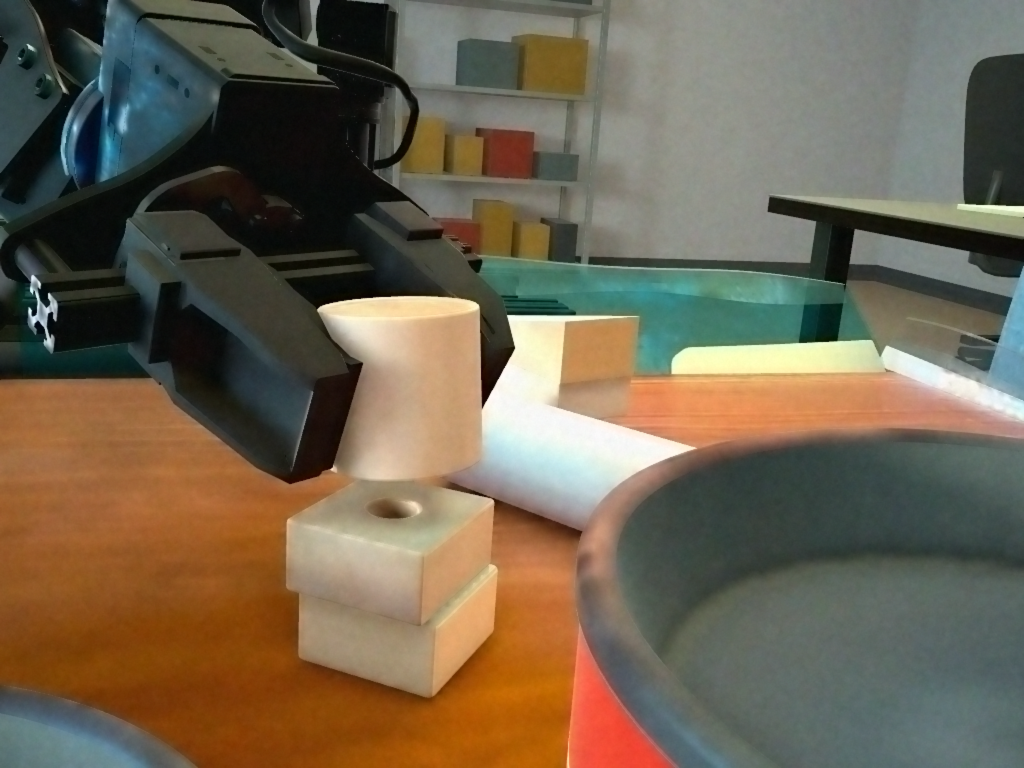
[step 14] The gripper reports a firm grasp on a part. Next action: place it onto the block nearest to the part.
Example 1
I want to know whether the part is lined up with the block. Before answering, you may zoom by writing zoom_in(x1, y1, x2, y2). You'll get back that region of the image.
zoom_in(230, 290, 590, 650)
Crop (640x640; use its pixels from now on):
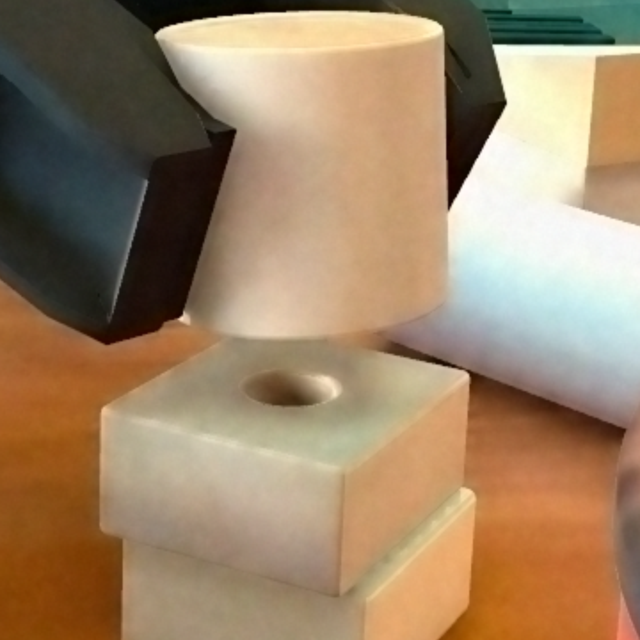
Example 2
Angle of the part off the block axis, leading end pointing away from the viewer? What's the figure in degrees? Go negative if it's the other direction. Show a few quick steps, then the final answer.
If it were straight, the part would be seen about 71° from end-on
It's seen about 74° from end-on
Its back end leans 74 - 71 = 3° away from the viewer, so its leading end points toward the viewer
Answer: -3
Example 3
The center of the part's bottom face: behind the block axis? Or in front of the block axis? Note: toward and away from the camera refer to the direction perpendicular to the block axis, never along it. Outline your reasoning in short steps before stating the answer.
Leading end at [309, 300], block at [293, 388]
Gap along the axis ≈ 10.8 mm
Pushed straight on, it lands at [306, 393]
Its miss has a component of 5.2 px toward the viewer
Scale that way ≈ 3.51 px/mm
Offset = 5.2 / 3.51 = 1.5 mm
Answer: in front
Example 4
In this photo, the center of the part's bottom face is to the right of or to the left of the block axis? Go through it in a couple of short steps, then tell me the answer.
Leading end at [309, 300], block at [293, 388]
Gap along the axis ≈ 10.8 mm
Pushed straight on, it lands at [306, 393]
Its miss has a component of 12.6 px to the right
Scale that way ≈ 9.2 px/mm
Offset = 12.6 / 9.2 = 1.4 mm
Answer: right
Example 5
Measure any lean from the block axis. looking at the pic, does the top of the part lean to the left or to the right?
left
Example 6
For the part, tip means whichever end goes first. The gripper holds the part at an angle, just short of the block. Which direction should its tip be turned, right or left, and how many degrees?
Left, 4 degrees
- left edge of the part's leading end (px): [168, 306]
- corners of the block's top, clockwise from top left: [95, 407], [249, 320], [474, 370], [347, 470]
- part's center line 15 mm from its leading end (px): [304, 163]
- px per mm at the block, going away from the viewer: 3.5
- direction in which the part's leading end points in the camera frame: [0.01, 0.98, 0.21]
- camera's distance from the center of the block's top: 19.5 cm
